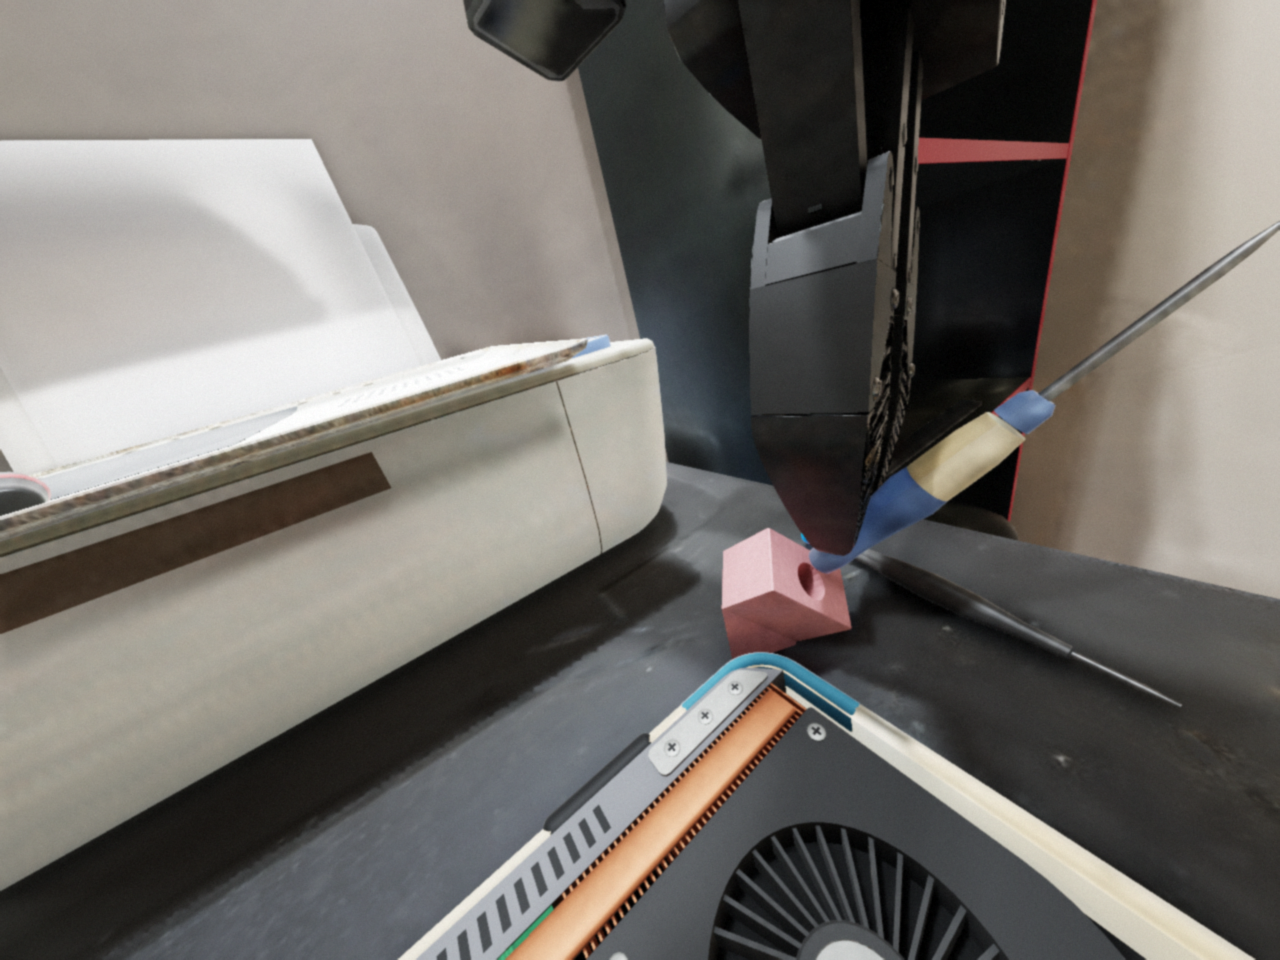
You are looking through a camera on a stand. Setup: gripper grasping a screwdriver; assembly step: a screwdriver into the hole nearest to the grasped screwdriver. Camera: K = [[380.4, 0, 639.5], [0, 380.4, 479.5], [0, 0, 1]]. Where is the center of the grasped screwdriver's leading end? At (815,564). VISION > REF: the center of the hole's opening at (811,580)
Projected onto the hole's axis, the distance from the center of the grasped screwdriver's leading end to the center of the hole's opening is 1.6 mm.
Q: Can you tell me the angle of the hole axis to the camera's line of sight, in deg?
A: 58
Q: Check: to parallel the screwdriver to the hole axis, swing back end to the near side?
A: no
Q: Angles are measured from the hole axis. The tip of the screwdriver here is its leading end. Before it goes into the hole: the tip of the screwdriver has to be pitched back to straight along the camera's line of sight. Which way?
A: Toward the lens
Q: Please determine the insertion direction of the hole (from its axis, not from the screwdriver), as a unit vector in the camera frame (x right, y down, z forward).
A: [-0.52, 0.48, 0.71]
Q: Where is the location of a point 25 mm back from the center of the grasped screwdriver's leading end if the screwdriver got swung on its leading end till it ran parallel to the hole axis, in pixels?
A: (885,537)
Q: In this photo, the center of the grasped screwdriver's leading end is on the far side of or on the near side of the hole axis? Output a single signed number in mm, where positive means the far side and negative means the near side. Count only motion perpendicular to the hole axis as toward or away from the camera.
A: 5
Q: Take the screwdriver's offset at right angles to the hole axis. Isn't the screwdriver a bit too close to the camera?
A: No
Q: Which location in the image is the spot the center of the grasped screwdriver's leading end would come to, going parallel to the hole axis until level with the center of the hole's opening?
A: (812,566)
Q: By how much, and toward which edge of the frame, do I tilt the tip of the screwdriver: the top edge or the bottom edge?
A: 12° toward the top edge
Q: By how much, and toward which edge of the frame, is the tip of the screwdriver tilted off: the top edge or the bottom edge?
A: 12° toward the bottom edge
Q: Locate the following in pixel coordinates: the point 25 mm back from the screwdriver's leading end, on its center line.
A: (872,523)
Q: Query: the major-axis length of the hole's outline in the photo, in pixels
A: 41
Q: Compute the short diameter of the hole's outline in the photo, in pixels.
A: 21
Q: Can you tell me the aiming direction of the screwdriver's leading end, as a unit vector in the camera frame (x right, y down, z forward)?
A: [-0.40, 0.65, 0.64]
